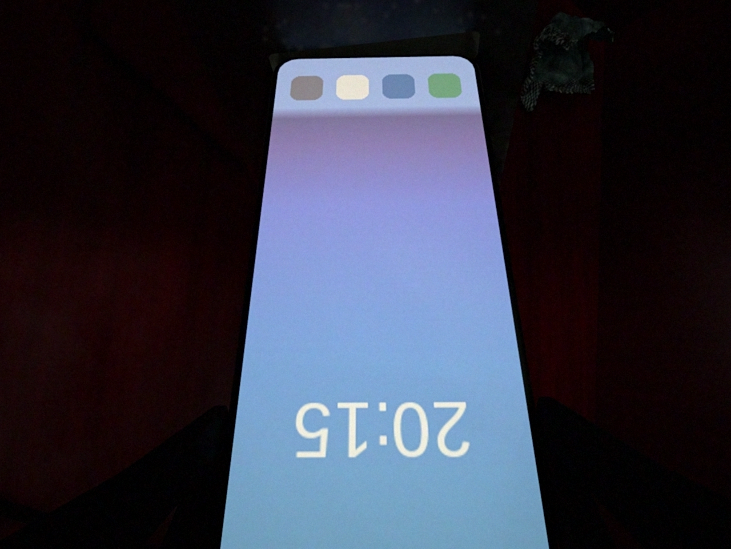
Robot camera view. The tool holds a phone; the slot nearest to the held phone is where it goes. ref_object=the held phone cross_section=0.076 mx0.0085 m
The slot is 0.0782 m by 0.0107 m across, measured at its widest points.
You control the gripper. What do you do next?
Swing the phone's back end 5 degrees to the near side, pivoting on its leading end. Roll it 5 degrees counterclockwise, as seen from its back end. Shift the phone 1 mm left and 2 mm to the near side. Then guide it straight in.

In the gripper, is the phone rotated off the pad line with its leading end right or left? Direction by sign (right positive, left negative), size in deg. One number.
0
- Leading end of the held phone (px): [375, 63]
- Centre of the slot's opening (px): [373, 56]
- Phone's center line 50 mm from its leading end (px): [377, 167]
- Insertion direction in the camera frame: [-0.01, -0.86, 0.51]
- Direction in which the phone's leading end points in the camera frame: [0.00, -0.90, 0.44]
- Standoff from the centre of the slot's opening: 1 mm
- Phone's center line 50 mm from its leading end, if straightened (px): [378, 158]
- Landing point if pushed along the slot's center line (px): [375, 62]
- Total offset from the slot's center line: 3 mm
